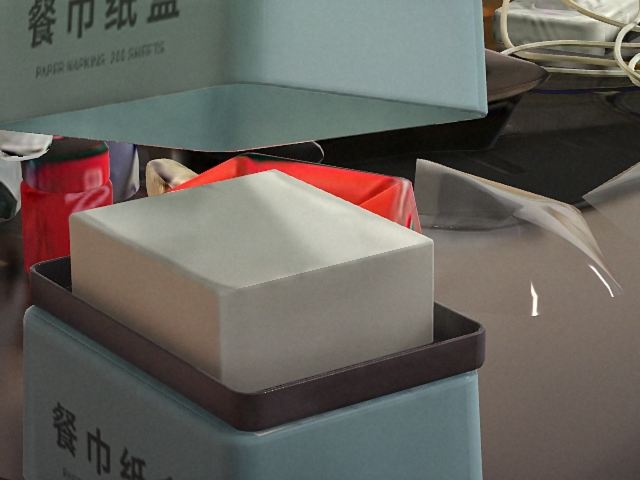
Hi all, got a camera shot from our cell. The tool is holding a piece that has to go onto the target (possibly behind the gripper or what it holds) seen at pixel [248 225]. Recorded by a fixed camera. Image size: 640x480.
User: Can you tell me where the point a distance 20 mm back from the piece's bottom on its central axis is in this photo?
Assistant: (230, 65)

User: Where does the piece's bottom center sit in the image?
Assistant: (229, 121)

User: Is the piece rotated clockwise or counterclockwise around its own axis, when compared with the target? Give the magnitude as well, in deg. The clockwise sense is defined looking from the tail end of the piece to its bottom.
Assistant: 3.9° counterclockwise

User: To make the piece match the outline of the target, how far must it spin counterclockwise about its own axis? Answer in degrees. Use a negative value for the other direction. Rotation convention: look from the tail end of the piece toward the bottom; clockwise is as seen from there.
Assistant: -3.9

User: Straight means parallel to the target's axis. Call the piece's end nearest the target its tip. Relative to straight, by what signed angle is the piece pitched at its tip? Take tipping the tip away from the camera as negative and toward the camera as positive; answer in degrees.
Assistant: +24.2°

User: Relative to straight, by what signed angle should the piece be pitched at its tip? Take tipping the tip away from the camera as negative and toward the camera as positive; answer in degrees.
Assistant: -24.2°

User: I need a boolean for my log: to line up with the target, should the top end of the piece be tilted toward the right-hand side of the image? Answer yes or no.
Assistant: no

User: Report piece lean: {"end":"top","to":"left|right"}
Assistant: {"end":"top","to":"right"}

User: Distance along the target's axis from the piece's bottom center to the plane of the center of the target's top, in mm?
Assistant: 40 mm

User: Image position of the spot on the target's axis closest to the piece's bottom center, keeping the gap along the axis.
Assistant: (246, 118)

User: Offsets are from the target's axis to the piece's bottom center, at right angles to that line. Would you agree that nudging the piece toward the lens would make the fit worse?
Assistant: Yes

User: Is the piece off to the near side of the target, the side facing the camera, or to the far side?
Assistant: near

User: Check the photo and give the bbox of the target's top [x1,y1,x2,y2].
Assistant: [66, 167, 436, 293]

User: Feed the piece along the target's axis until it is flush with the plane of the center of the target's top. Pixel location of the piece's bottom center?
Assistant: (231, 229)

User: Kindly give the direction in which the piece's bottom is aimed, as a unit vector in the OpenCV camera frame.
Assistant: [-0.02, 1.00, -0.08]

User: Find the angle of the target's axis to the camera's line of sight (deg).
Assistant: 70.8
